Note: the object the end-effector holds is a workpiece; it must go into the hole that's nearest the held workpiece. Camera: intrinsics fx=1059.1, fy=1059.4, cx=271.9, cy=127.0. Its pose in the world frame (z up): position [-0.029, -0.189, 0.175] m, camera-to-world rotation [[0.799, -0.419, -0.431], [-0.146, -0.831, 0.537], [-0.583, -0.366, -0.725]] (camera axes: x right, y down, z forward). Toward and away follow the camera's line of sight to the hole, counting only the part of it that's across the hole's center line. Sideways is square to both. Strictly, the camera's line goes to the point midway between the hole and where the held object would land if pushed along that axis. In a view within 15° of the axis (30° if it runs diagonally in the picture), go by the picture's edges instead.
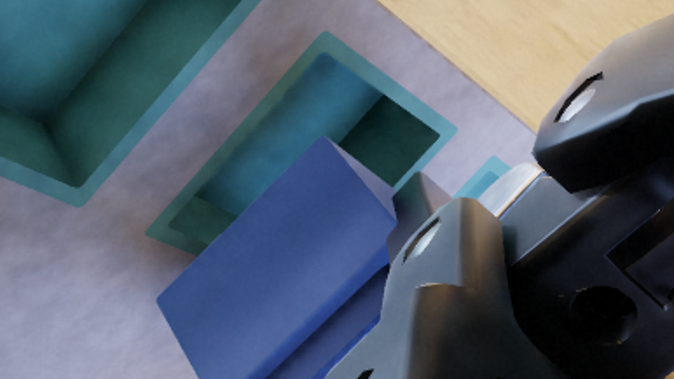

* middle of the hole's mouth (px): (311, 178)
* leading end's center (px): (299, 254)
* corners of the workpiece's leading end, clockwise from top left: (152, 299), (321, 131), (428, 214), (280, 356)
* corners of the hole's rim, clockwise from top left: (322, 50), (441, 135), (302, 284), (165, 226)
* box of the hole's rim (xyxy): [165, 50, 441, 284]
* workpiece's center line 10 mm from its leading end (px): (334, 304)
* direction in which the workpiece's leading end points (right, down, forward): [-0.46, -0.59, 0.66]
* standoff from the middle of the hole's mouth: 10 mm
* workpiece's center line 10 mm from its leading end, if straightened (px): (334, 303)
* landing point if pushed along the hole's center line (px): (265, 208)
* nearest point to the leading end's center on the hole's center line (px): (346, 222)
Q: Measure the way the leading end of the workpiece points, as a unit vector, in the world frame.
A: [-0.40, 0.91, 0.01]
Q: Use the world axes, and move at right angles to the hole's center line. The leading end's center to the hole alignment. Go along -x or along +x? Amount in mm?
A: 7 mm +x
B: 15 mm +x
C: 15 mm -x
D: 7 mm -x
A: A
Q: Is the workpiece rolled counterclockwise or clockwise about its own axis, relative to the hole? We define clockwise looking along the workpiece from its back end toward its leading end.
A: clockwise
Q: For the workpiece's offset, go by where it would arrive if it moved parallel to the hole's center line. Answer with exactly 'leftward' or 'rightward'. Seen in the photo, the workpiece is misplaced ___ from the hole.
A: leftward
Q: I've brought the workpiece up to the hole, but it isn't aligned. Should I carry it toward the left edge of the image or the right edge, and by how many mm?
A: The right edge, 8 mm
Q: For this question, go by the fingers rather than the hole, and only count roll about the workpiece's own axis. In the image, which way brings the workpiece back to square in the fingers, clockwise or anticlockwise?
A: anticlockwise
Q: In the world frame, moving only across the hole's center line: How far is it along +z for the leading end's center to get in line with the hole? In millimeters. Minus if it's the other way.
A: -3
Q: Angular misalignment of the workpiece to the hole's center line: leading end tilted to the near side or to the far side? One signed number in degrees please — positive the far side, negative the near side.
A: -1
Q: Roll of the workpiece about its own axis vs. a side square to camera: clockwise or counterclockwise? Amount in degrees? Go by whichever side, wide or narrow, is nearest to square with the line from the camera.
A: counterclockwise, 14°
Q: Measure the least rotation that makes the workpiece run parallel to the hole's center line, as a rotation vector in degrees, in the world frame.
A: [-1, 0, 1]
